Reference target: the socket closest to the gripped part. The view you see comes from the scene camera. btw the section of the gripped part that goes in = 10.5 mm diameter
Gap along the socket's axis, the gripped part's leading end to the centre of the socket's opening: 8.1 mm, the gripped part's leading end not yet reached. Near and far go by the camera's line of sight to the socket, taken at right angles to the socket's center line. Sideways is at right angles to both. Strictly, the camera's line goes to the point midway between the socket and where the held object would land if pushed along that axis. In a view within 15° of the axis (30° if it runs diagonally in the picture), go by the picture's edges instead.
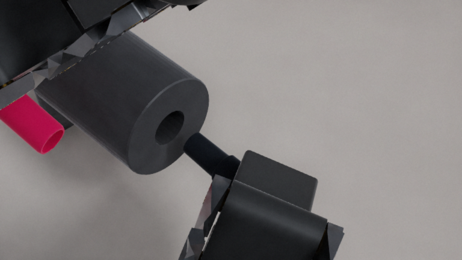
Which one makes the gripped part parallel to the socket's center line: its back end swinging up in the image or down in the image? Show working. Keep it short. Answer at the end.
Leading end at (192, 142)
10 mm back along its center line: (214, 161)
If it were straight, that would be at (214, 159)
The difference has a component of 1.4 px down in the image
At about 3.21 px/mm, that's 1.4 / 3.21 = 0.4 mm
Its back end leans asin(0.4 / 10) = 2° that way, so its leading end points up in the image
Final answer: up
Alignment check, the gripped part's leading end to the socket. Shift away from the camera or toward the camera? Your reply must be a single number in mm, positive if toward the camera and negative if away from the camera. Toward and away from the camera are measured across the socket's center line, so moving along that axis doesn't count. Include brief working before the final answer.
Leading end at (192, 142), socket at (169, 127)
Gap along the axis ≈ 8.1 mm
Pushed straight in, it lands at (174, 129)
Its miss has a component of 4.5 px away from the camera
Scale that way ≈ 1.59 px/mm
Offset = 4.5 / 1.59 = 2.8 mm
Final answer: 2.8
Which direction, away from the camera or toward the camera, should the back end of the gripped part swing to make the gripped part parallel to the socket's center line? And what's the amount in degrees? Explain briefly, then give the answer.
If it were straight, the gripped part would be seen about 61° from end-on
It's seen about 65° from end-on
Its back end leans 65 - 61 = 4° away from the camera, so its leading end points toward the camera
Final answer: 4° toward
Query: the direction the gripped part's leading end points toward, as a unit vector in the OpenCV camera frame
[-0.71, -0.57, 0.41]
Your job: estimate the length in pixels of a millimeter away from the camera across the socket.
1.6
